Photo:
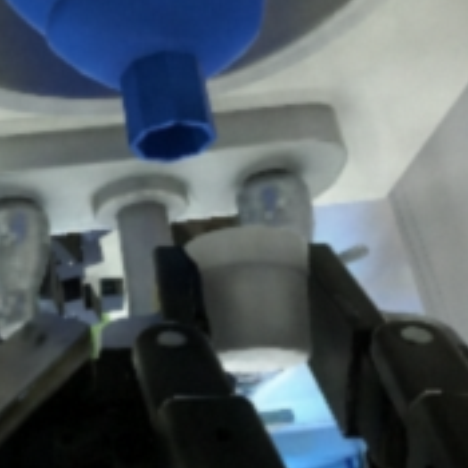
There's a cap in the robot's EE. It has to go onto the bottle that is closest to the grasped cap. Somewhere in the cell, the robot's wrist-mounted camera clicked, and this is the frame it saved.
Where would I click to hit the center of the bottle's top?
(173, 142)
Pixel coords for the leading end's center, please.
(243, 248)
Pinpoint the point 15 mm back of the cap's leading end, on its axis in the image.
(251, 320)
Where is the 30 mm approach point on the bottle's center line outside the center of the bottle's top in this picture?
(195, 266)
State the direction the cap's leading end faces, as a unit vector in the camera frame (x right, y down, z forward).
[0.00, -0.87, 0.49]
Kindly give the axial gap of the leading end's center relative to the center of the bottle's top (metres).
0.029
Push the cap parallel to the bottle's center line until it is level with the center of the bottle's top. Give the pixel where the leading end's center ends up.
(217, 127)
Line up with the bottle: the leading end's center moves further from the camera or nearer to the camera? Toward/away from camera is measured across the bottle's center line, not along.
Further
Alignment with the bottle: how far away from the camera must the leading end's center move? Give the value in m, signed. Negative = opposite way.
0.003
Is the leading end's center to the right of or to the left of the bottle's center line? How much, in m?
0.010 m right
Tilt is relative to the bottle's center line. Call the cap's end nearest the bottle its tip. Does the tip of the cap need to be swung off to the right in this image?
No.
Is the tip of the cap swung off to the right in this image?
Yes.
